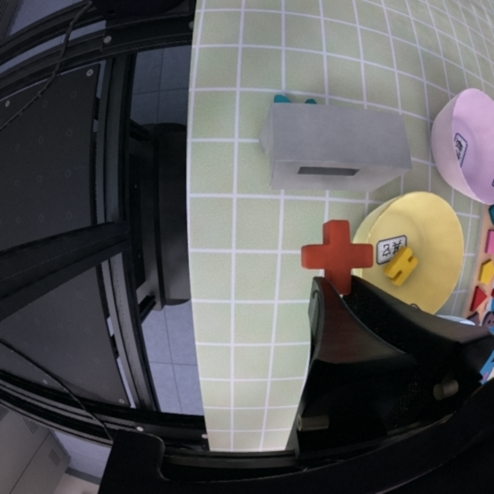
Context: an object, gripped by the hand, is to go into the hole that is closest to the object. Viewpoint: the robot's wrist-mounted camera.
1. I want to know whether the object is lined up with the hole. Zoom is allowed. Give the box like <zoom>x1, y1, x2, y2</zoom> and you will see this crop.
<zoom>230, 100, 440, 310</zoom>
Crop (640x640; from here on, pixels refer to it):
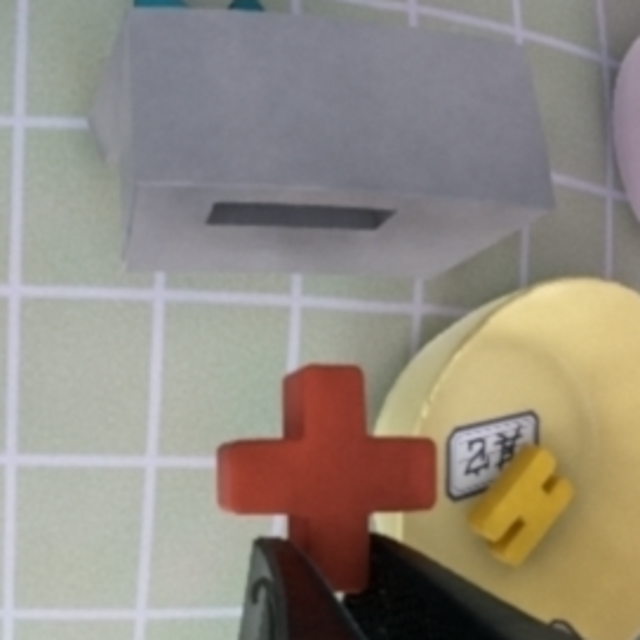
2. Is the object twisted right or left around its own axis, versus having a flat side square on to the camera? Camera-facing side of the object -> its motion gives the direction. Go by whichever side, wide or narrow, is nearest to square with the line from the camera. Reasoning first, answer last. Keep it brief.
Across its leading end, its midline runs from [290, 368] to [350, 368]
Square to the camera, that would run from [289, 369] to [352, 366]
So it's rolled about 19° right
Answer: Right
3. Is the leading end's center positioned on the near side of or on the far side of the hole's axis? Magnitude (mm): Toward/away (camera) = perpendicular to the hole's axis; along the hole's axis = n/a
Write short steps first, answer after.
Leading end at [320, 368], hole at [300, 216]
Gap along the axis ≈ 27.1 mm
Pushed straight in, it lands at [310, 197]
Its miss has a component of 18.3 px to the near side
Scale that way ≈ 1.92 px/mm
Offset = 18.3 / 1.92 = 9.5 mm
Answer: Near side, 9.5 mm
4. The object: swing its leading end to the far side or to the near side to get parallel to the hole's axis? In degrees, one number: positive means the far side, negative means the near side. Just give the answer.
-1
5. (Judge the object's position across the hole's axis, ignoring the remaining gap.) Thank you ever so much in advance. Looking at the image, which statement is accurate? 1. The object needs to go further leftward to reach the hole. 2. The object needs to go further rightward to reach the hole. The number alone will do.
1
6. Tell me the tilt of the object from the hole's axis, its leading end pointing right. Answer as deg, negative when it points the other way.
-1
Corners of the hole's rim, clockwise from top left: [214, 201], [399, 209], [374, 231], [204, 225]
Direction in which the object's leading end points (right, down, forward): [-0.02, -1.00, 0.04]
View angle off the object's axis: 82 deg
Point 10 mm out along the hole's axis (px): [304, 273]
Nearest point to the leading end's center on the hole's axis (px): [309, 375]
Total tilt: 1 deg
